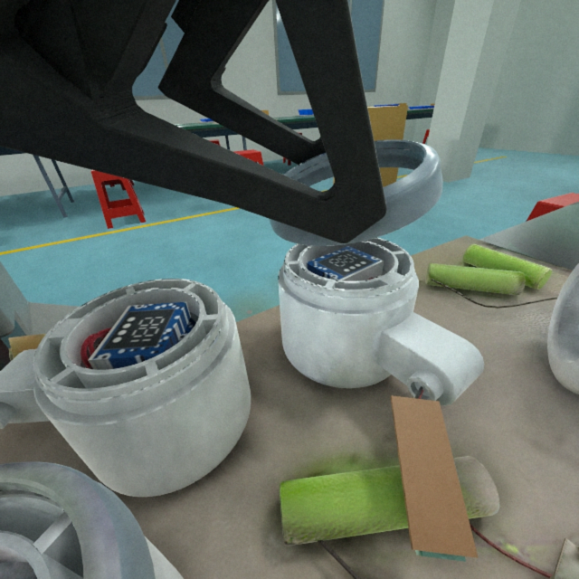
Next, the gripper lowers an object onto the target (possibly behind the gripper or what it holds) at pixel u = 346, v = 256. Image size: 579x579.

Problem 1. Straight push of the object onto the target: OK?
No. Tilt the object's upper end 12 deg right and 9 deg away from the camera, pivoting on its bottom. Then slide it straight on.
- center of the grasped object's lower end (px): [349, 200]
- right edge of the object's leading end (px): [440, 182]
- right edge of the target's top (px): [413, 259]
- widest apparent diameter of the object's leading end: 175 px
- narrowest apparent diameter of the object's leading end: 72 px
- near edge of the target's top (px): [344, 290]
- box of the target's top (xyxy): [284, 233, 413, 290]
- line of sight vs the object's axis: 66 deg
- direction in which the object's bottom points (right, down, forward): [0.28, 0.74, 0.61]
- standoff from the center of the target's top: 23.1 mm
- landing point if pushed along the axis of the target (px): [345, 257]
